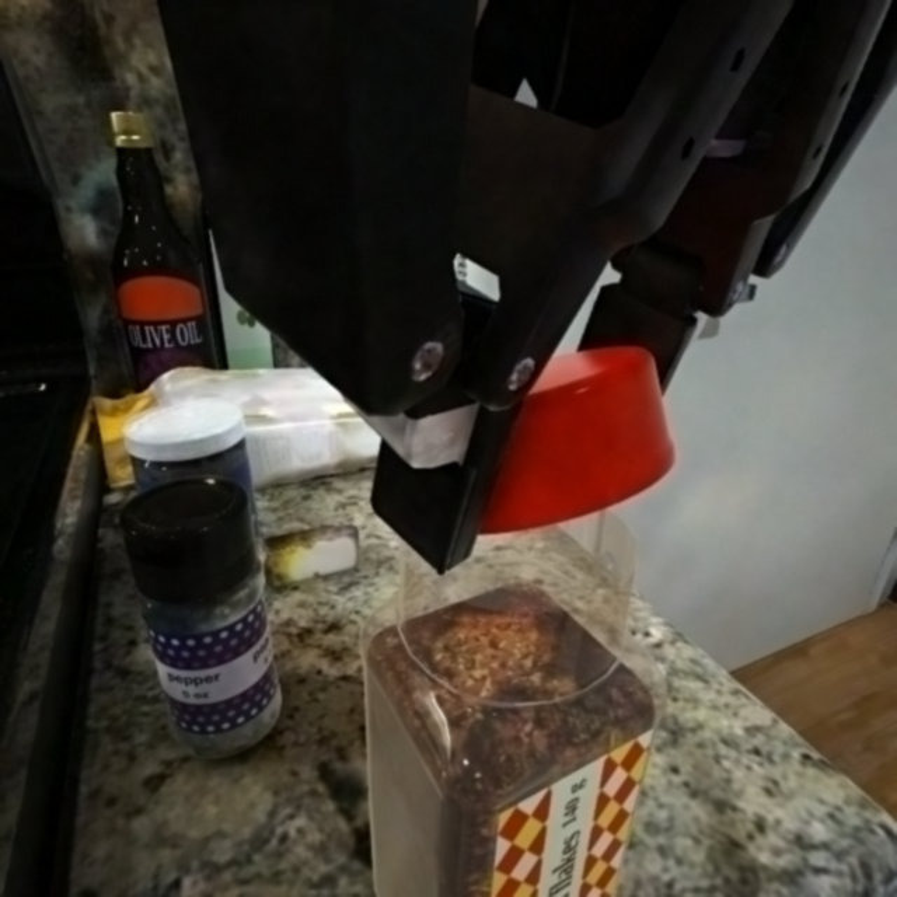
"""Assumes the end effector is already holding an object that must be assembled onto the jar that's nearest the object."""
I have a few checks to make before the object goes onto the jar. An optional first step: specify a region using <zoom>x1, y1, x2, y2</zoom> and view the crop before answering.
<zoom>290, 210, 790, 710</zoom>
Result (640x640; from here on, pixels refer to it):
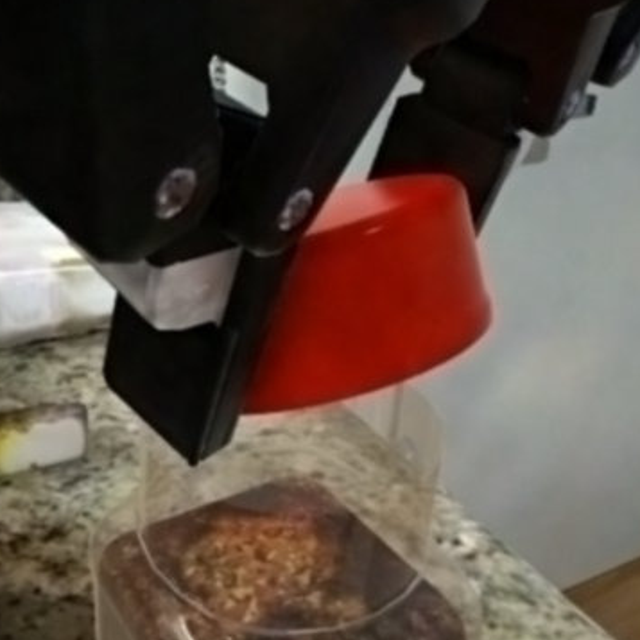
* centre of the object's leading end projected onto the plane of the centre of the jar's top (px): (309, 401)
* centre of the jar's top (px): (288, 414)
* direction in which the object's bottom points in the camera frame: [0.26, 0.94, 0.21]
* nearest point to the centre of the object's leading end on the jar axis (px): (292, 354)
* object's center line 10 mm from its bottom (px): (300, 286)
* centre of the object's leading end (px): (314, 343)

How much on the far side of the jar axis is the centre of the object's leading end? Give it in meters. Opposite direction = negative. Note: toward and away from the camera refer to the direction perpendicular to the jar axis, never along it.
0.004

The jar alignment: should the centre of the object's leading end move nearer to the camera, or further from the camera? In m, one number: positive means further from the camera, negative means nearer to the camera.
-0.004

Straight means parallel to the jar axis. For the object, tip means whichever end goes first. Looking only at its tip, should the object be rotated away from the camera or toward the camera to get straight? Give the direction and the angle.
Away from the camera, 10°
